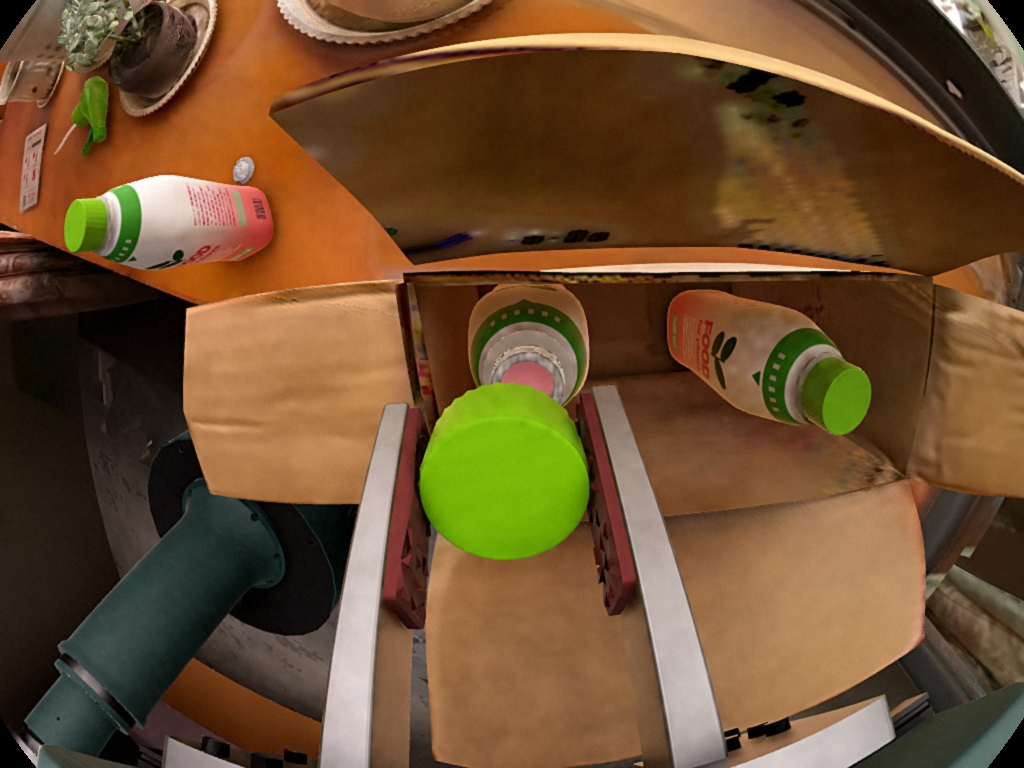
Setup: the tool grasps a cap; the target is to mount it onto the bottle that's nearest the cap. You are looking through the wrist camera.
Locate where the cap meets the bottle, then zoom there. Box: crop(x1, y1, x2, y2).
crop(360, 230, 680, 550)
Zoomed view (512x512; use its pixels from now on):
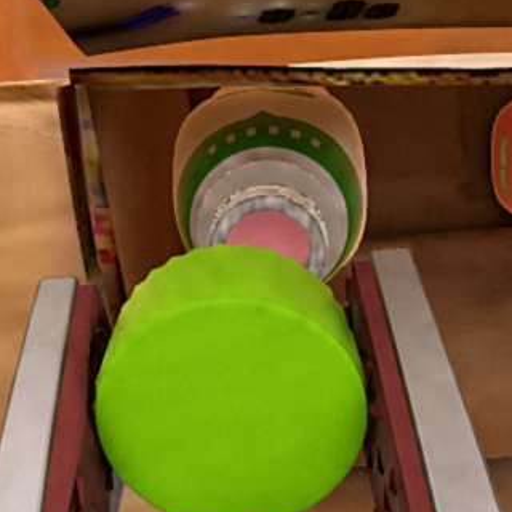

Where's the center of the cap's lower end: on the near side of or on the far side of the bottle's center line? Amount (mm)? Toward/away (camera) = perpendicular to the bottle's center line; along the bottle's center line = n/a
4 mm to the near side

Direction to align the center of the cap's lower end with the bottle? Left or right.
Right
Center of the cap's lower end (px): [232, 359]
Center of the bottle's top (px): [267, 252]
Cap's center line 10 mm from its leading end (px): [231, 398]
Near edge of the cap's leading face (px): [242, 243]
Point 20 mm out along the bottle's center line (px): [265, 284]
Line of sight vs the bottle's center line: 18°
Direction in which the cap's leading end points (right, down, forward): [-0.01, -0.29, 0.96]
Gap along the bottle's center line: 60 mm
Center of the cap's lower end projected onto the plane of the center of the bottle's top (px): [250, 232]
